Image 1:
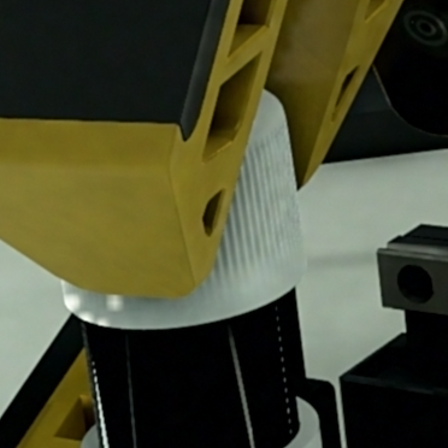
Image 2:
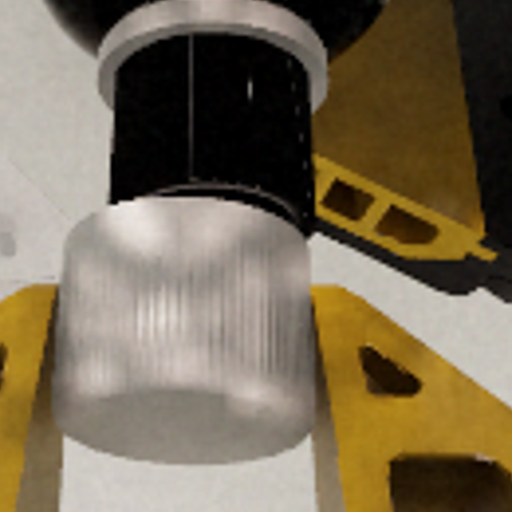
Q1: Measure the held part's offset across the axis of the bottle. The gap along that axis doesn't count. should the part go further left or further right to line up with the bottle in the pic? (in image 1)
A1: further left

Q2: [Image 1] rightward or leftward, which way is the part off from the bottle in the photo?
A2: rightward

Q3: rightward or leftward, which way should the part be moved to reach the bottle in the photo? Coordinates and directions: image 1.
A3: leftward

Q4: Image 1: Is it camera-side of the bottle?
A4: Yes.

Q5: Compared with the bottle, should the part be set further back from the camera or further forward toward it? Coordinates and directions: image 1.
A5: Further back
